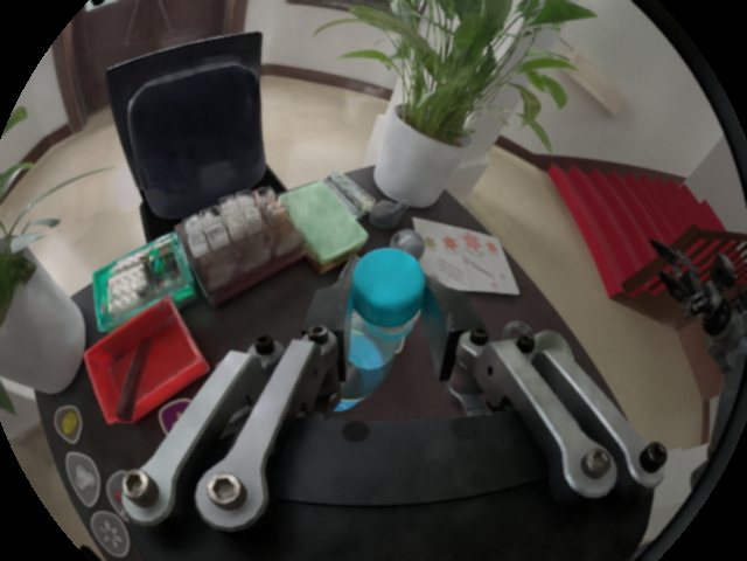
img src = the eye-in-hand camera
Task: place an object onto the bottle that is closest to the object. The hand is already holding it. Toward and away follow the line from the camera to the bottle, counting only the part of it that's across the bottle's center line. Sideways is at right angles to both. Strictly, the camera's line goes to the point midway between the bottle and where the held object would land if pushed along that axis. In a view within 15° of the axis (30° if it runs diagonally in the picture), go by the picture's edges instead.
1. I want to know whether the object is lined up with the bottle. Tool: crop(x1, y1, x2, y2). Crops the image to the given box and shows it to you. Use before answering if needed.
crop(320, 220, 470, 370)
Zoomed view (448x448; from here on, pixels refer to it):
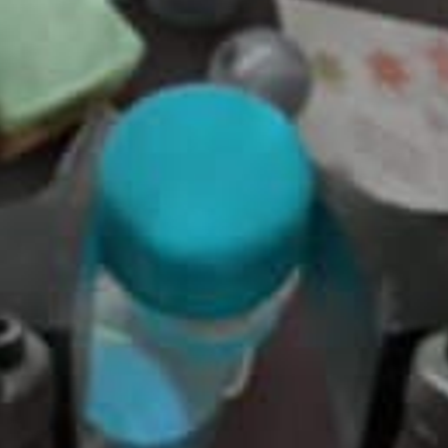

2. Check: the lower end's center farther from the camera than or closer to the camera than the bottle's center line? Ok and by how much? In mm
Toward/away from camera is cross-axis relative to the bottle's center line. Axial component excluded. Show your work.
Lower end at (199, 225), bottle at (236, 243)
Gap along the axis ≈ 8.3 mm
Pushed straight on, it lands at (183, 249)
Its miss has a component of 36.3 px closer to the camera
Scale that way ≈ 5.09 px/mm
Offset = 36.3 / 5.09 = 7.1 mm
So: closer, 7.1 mm

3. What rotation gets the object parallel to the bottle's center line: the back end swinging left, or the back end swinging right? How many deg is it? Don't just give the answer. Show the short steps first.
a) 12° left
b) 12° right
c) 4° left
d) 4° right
Lower end at (199, 225)
10 mm back along its center line: (204, 192)
If it were straight, that would be at (221, 193)
The difference has a component of 14.3 px left
At about 6.97 px/mm, that's 14.3 / 6.97 = 2.1 mm
Its back end leans asin(2.1 / 10) = 12° that way, so its lower end points right
So: b

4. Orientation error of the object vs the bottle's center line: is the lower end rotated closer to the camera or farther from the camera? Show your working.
Lower end at (199, 225)
10 mm back along its center line: (204, 192)
If it were straight, that would be at (221, 193)
The difference has a component of 8.1 px closer to the camera
At about 5.61 px/mm, that's 8.1 / 5.61 = 1.4 mm
Its back end leans asin(1.4 / 10) = 8° that way, so its lower end points farther from the camera
So: farther

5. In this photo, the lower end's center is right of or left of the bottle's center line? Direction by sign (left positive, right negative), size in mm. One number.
6.4

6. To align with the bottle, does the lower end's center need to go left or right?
right
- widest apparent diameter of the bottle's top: 145 px
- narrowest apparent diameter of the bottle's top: 119 px
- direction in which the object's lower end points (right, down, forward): [-0.02, 0.52, 0.85]
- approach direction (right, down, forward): [-0.27, 0.51, 0.82]
